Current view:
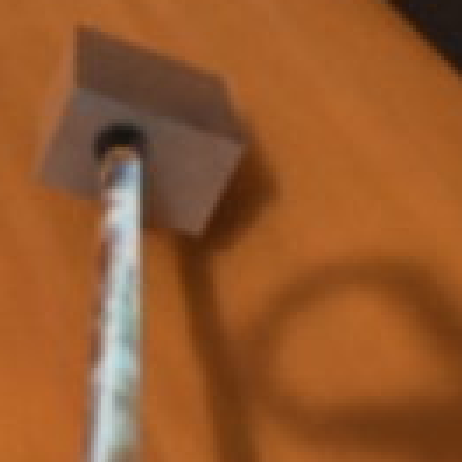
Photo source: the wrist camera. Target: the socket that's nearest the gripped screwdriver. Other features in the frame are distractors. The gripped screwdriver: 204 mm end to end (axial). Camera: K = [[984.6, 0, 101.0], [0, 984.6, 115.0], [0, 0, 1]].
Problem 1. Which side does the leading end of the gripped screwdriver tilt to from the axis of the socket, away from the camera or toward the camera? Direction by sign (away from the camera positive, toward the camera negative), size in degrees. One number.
-5
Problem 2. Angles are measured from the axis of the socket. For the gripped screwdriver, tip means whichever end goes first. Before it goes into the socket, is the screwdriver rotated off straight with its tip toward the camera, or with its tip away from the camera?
It's rotated with its tip toward the camera.
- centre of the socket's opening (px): (121, 147)
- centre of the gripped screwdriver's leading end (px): (121, 157)
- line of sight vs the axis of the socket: 27 degrees
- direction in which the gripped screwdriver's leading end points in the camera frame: [-0.01, -0.49, 0.87]
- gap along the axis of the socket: 3.6 mm
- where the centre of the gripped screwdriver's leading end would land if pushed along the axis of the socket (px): (120, 148)
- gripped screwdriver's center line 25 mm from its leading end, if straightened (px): (127, 228)
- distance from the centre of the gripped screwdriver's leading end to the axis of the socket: 0.4 mm
